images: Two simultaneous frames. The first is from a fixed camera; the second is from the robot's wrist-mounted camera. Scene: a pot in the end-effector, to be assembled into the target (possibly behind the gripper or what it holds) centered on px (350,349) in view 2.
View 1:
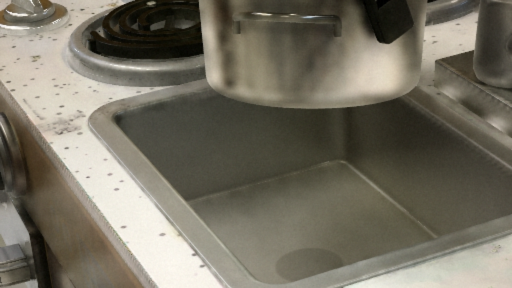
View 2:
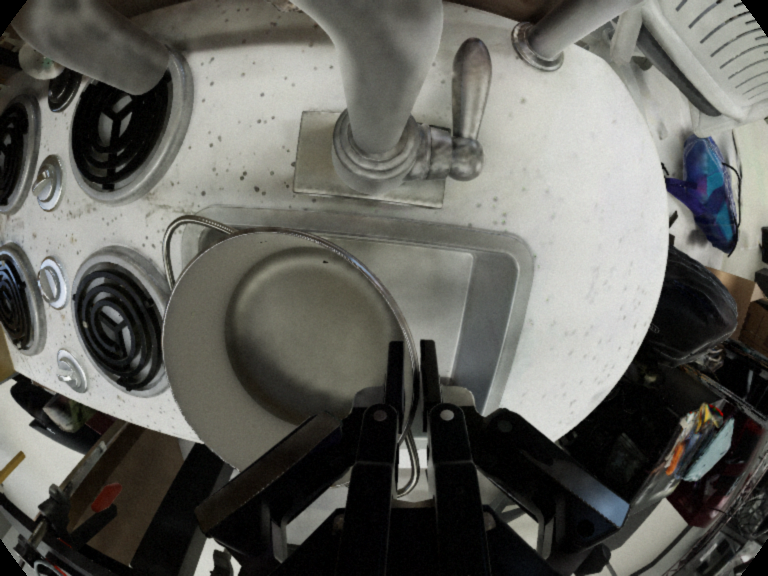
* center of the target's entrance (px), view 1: (312, 152)
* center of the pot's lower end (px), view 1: (312, 90)
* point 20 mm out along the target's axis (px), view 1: (310, 119)
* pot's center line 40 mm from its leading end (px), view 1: (312, 18)
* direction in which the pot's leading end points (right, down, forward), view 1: [0.01, 0.97, 0.24]
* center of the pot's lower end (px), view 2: (310, 341)
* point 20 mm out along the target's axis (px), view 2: (349, 363)
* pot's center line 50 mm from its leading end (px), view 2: (278, 369)
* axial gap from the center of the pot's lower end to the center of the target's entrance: 24 mm
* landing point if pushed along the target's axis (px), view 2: (315, 327)
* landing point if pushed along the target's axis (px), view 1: (315, 128)

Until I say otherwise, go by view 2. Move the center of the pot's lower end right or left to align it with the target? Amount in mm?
right, 27 mm

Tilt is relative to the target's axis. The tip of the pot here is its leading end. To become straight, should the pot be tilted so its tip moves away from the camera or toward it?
It should be tilted so its tip moves toward the camera.

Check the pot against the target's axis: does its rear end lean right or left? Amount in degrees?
left, 11 degrees

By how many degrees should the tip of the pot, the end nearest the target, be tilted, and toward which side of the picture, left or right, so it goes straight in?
11° to the left

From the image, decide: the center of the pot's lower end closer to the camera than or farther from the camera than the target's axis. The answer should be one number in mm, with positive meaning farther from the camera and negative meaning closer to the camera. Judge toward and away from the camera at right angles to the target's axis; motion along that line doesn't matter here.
-11

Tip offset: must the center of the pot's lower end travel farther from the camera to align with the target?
yes

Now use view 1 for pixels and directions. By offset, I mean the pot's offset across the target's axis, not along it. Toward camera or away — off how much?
29 mm away from the camera.
